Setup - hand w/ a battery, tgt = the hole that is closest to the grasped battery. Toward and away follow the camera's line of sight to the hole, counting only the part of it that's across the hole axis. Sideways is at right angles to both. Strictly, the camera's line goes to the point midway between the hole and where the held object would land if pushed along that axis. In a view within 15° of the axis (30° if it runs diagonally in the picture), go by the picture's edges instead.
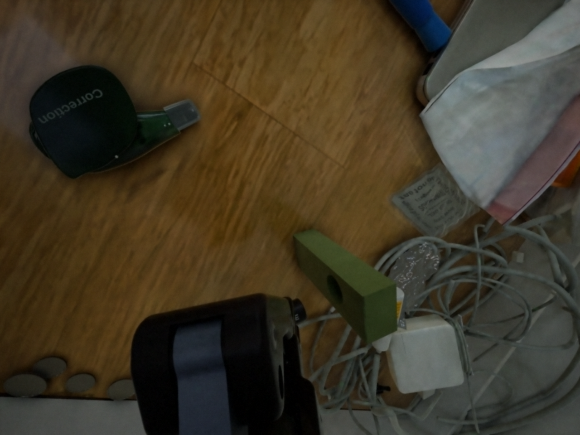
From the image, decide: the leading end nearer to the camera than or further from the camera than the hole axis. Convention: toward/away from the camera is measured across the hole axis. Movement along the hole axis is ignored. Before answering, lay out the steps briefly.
Leading end at [301, 308], hole at [334, 289]
Gap along the axis ≈ 23.5 mm
Pushed straight in, it lands at [334, 296]
Its miss has a component of 2.1 px further from the camera
Scale that way ≈ 0.55 px/mm
Offset = 2.1 / 0.55 = 3.8 mm
Answer: Further
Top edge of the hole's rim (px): [328, 274]
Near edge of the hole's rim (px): [339, 287]
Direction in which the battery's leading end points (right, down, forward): [0.90, -0.29, 0.33]
